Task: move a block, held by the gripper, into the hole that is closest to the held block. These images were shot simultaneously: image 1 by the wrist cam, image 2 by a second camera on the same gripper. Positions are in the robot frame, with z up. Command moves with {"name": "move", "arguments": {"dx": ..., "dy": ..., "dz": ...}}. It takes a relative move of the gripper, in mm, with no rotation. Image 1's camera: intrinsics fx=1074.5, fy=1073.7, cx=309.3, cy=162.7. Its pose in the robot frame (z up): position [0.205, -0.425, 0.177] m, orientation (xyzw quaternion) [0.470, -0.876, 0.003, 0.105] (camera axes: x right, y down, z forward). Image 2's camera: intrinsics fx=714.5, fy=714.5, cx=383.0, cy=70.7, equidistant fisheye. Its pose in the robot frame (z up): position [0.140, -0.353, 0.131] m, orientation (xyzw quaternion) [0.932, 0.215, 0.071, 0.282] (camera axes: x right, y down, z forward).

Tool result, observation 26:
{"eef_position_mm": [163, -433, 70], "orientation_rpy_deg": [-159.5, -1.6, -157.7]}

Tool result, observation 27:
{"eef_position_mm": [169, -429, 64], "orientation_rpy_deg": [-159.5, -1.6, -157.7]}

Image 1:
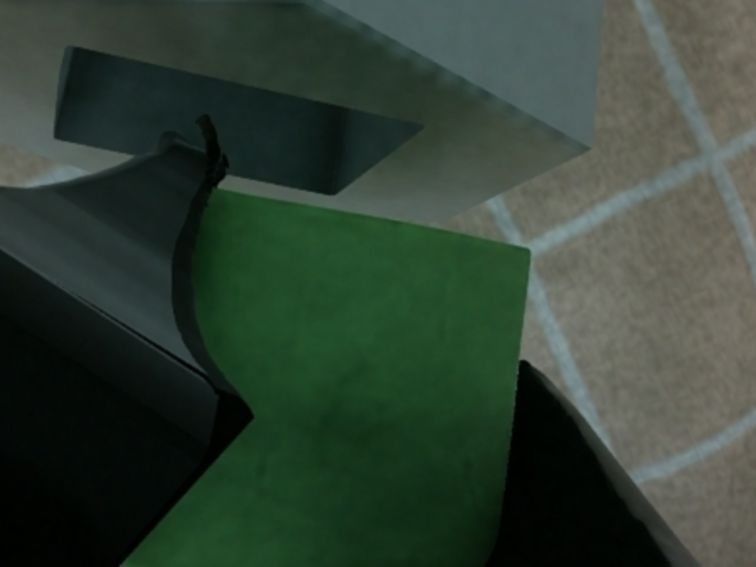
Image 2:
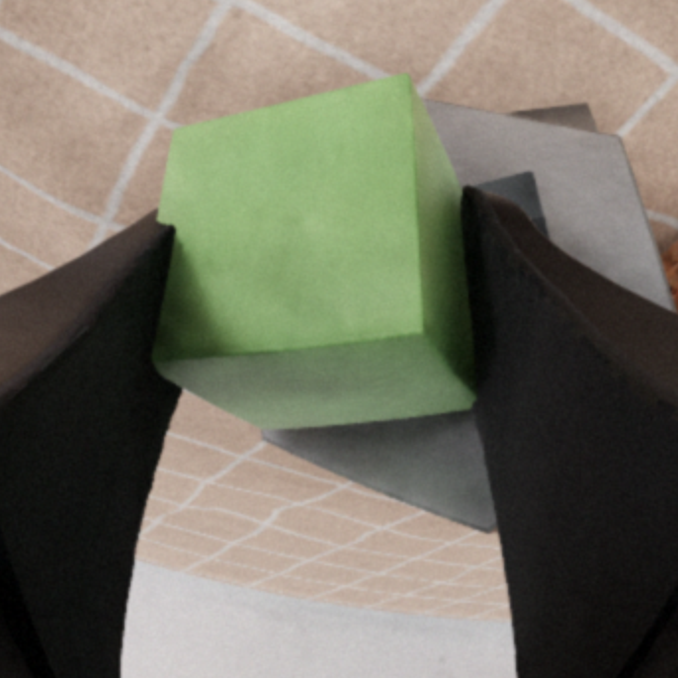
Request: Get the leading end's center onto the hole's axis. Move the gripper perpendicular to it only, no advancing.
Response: {"name": "move", "arguments": {"dx": 7, "dy": 9, "dz": -5}}
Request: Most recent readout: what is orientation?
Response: [-159.5, -1.6, -157.7]
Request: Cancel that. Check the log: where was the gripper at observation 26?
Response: [163, -433, 70]
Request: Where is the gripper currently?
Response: [169, -429, 64]
